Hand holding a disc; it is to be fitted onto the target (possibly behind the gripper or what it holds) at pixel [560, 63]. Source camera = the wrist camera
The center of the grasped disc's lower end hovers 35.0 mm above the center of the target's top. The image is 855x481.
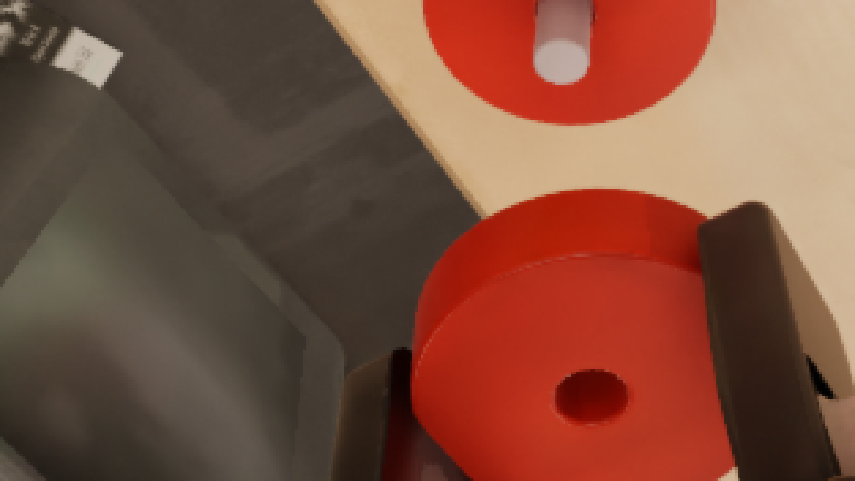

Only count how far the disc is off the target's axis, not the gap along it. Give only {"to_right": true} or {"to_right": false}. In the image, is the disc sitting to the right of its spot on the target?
{"to_right": true}

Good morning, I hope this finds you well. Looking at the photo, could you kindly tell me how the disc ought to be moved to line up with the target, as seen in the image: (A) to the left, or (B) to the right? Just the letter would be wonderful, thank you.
A

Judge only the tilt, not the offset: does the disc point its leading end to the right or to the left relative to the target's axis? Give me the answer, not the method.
Left

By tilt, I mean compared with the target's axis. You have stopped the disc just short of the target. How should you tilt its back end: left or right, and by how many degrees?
Left, 3°

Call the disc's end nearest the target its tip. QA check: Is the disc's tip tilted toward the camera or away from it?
The tip is tilted 3° away from the camera.

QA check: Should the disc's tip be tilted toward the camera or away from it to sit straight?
The tip should be tilted 3° toward the camera.

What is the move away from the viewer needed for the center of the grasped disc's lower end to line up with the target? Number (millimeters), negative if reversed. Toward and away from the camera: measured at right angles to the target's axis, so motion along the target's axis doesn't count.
-8

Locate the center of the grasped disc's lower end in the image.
(593, 324)

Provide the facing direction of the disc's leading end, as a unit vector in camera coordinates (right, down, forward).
[-0.06, -0.54, 0.84]

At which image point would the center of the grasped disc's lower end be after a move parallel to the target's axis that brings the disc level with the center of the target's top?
(599, 118)

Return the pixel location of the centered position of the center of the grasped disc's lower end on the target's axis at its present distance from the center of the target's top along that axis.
(547, 265)

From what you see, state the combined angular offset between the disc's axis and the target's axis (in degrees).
5°
